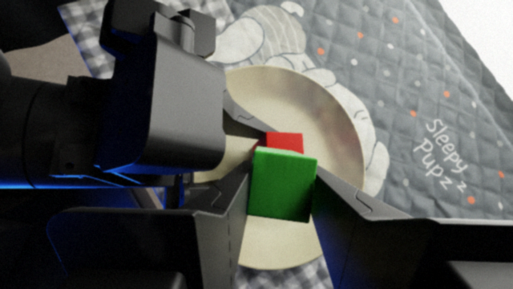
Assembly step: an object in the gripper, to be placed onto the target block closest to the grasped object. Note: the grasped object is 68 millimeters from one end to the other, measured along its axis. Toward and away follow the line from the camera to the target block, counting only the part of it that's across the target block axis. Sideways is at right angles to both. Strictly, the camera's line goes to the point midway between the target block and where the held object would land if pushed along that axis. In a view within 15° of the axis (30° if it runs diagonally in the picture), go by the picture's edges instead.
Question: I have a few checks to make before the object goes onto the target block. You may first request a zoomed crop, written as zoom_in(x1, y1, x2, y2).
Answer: zoom_in(160, 80, 340, 260)
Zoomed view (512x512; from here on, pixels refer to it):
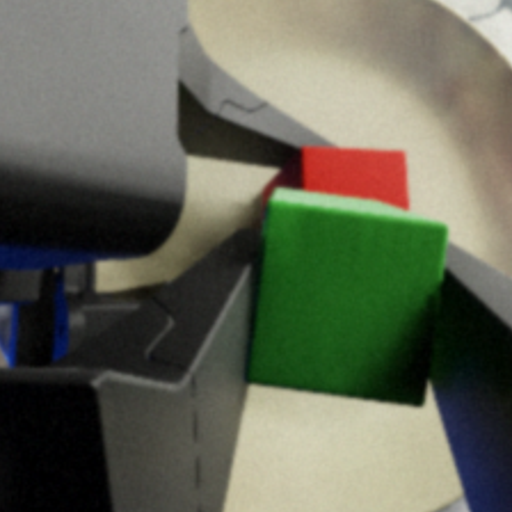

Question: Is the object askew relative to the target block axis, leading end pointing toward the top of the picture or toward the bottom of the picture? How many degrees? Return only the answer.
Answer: Up, 6.8 deg

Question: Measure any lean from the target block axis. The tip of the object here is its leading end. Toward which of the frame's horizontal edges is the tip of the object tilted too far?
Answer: Toward the top edge
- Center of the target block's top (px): (357, 202)
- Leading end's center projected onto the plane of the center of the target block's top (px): (313, 249)
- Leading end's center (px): (319, 247)

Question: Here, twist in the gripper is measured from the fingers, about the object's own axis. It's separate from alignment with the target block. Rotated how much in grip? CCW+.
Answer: -6.2°

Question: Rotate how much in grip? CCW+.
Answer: +6.2°
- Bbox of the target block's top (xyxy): [300, 144, 414, 260]

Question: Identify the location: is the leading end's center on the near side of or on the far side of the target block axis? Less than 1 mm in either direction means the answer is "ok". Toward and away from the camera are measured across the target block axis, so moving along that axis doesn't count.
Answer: Near side

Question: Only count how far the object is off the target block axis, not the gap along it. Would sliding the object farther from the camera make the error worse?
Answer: No

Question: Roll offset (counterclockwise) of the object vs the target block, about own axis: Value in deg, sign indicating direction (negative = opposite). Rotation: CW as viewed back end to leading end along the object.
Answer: -7.2

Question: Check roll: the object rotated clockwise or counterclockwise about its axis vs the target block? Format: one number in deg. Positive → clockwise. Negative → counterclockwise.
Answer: 7.2

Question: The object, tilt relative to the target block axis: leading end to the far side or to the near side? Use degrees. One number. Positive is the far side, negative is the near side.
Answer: 17.1
